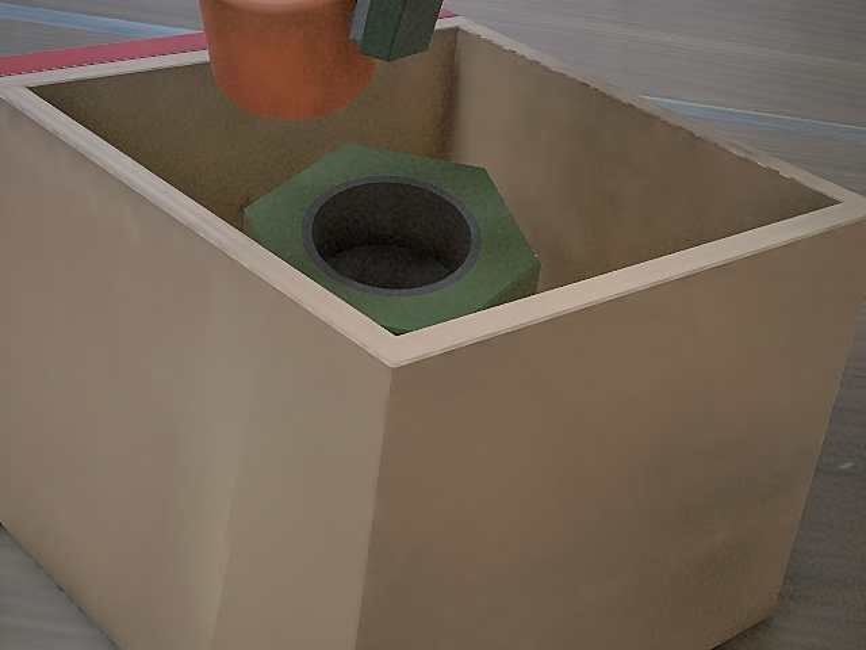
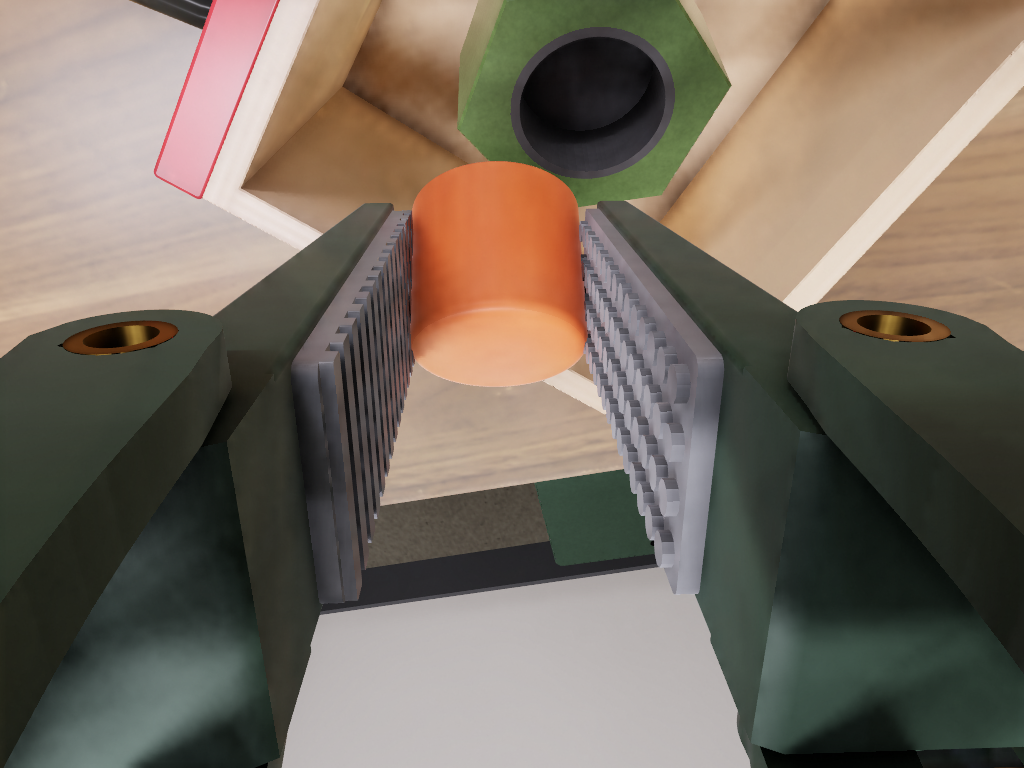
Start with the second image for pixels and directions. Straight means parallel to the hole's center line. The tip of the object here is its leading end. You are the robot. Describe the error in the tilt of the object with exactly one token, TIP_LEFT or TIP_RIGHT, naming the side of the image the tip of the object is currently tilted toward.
TIP_RIGHT

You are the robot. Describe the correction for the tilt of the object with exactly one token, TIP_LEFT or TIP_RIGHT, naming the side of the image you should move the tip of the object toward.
TIP_LEFT

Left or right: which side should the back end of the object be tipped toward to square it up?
Right

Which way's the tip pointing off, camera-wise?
Toward the camera.

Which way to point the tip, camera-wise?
Away from the camera.

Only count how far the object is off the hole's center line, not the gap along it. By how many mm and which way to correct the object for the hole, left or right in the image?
19 mm right

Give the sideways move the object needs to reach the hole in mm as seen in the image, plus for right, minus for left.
+19 mm

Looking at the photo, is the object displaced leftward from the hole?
Yes
